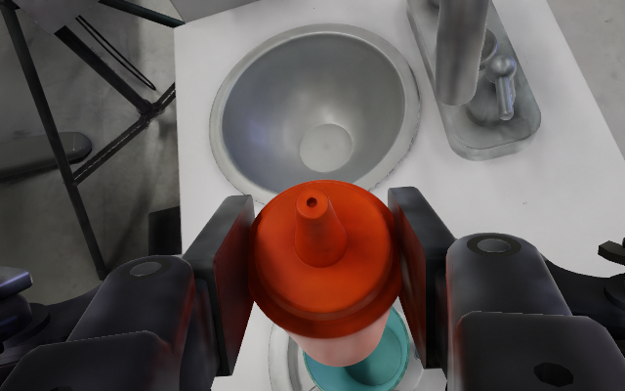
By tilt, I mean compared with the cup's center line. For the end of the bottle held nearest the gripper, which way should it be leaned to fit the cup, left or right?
left

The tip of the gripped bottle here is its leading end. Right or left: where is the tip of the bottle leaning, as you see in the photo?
left

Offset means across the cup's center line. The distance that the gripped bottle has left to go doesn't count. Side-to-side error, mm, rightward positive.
-0.9 mm

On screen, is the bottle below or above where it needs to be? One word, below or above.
above

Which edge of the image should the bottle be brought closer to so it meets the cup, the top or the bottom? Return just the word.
bottom

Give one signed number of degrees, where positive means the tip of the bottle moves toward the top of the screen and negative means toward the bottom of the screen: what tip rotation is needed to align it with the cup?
2

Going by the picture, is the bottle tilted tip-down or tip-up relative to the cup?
tip-down

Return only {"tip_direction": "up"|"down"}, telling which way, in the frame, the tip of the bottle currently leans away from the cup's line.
{"tip_direction": "down"}
